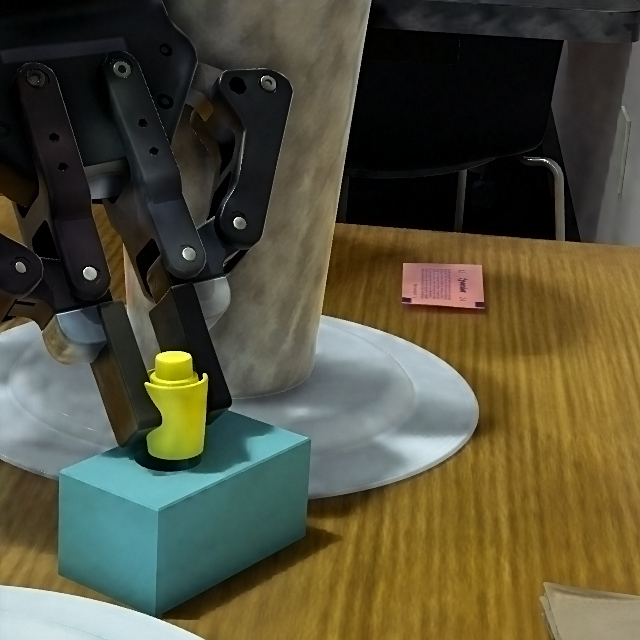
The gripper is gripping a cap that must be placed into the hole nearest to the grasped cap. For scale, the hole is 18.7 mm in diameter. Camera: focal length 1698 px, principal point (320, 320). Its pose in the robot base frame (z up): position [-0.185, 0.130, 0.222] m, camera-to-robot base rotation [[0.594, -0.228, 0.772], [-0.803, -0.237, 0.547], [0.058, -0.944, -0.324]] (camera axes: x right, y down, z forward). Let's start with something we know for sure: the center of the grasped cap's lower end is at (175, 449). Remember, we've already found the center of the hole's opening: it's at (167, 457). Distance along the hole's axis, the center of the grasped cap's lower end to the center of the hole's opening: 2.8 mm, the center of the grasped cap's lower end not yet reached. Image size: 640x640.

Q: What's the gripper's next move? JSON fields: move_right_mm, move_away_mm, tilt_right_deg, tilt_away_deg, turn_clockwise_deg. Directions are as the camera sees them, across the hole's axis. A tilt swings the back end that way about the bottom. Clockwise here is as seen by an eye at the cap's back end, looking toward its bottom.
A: {"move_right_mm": -2.1, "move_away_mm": 0.9, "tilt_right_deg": 3, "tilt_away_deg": -2, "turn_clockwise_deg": 0}
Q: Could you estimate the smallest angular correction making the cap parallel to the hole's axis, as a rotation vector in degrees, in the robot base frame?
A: [3, 1, 0]
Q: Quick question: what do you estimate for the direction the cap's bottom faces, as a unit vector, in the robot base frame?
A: [0.01, -0.06, -1.00]
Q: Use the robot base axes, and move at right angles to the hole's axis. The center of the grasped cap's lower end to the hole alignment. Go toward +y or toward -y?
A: +y
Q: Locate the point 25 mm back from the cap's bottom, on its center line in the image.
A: (173, 364)
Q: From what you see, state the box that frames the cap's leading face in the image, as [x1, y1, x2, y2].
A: [147, 439, 203, 460]
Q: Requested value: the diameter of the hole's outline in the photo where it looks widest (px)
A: 68 px
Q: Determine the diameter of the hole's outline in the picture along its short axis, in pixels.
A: 27 px
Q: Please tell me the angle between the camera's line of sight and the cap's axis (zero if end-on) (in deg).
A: 68°
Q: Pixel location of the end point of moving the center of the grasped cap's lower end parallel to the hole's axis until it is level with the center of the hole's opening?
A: (175, 459)
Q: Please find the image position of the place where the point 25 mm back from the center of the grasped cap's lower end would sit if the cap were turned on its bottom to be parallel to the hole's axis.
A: (178, 364)
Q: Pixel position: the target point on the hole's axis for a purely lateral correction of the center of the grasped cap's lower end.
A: (168, 448)
